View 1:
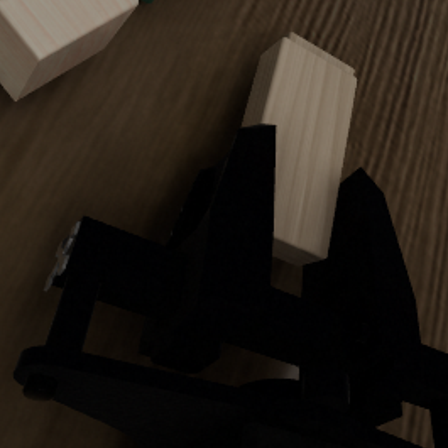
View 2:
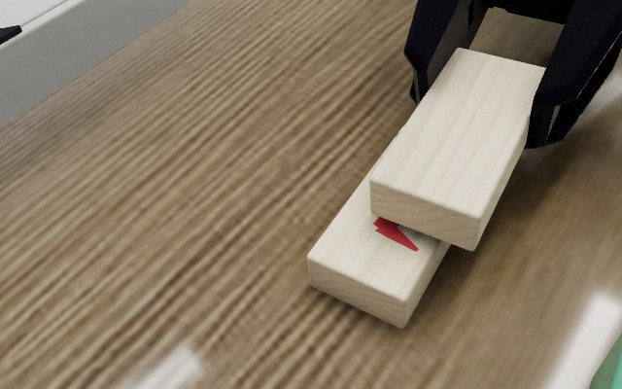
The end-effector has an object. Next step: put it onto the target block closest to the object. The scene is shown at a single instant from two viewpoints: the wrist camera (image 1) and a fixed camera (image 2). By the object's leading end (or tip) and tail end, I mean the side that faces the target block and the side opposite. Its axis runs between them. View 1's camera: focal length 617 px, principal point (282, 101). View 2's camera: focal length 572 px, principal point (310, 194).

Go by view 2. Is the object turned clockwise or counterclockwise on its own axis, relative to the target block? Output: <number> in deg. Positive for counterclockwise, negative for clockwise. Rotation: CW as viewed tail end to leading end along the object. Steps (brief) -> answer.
Across its leading end, its midline runs from (414, 142) to (512, 173)
Matched to the target block, that would run from (415, 142) to (512, 174)
So it's rolled about 1° counterclockwise
Final answer: 1

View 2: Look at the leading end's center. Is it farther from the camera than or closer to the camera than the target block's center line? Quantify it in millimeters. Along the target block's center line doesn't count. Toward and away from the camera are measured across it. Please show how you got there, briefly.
View 2: leading end at (461, 157), target block at (404, 198)
View 1: leading end at (278, 155), target block at (306, 122)
Let g be the gap along the axis, d the offset away from view 2's camera, and s the offset to the right in view 2
s ≈ 13.8 mm
In view 2 it looks 12.2 mm out along the axis: 0.68 g + 0.74 d - 0.05 s = 12.2
In view 1 it looks -11.6 mm out along the axis: 0.63 g - 0.39 d - 0.68 s = -11.6
Solving: g = 4.6 mm, d = 13.2 mm
Final answer: farther, 13.2 mm

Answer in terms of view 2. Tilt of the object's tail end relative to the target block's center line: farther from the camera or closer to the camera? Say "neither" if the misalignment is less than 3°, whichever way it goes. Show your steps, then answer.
Leading end at (461, 157)
10 mm back along its center line: (465, 130)
If it were straight, that would be at (466, 129)
The difference has a component of 1.1 px closer to the camera
At about 2.51 px/mm, that's 1.1 / 2.51 = 0.4 mm
Its tail end leans asin(0.4 / 10) = 2° that way, so its leading end points farther from the camera
Final answer: neither

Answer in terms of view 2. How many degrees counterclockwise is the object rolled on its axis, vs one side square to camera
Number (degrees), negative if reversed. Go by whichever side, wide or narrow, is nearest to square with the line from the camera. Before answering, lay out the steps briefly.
Across its leading end, its midline runs from (414, 142) to (512, 173)
Square to the camera, that would run from (411, 151) to (514, 163)
So it's rolled about 15° clockwise
Final answer: -15

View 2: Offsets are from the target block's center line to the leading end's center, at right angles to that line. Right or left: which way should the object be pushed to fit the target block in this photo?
It should be pushed to the left.

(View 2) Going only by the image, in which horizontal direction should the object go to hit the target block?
Leftward

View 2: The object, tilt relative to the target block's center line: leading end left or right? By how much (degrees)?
right, 1°
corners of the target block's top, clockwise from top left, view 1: (291, 28), (357, 68), (322, 225), (244, 188)
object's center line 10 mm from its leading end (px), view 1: (297, 144)
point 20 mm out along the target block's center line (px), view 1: (345, 102)
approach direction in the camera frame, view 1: [-0.53, 0.31, 0.79]
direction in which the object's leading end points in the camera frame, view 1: [-0.54, 0.35, 0.77]
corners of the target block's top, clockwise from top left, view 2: (403, 121), (493, 149), (406, 301), (303, 255)
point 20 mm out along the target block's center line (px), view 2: (408, 143)
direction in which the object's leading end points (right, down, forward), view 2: [0.10, 0.65, 0.75]
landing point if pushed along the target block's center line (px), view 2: (459, 169)
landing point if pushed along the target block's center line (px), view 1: (269, 158)

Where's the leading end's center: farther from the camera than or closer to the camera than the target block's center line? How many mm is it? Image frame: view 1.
closer, 18.5 mm

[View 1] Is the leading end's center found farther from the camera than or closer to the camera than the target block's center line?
closer

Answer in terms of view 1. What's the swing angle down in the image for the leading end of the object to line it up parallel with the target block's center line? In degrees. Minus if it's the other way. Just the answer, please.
-2
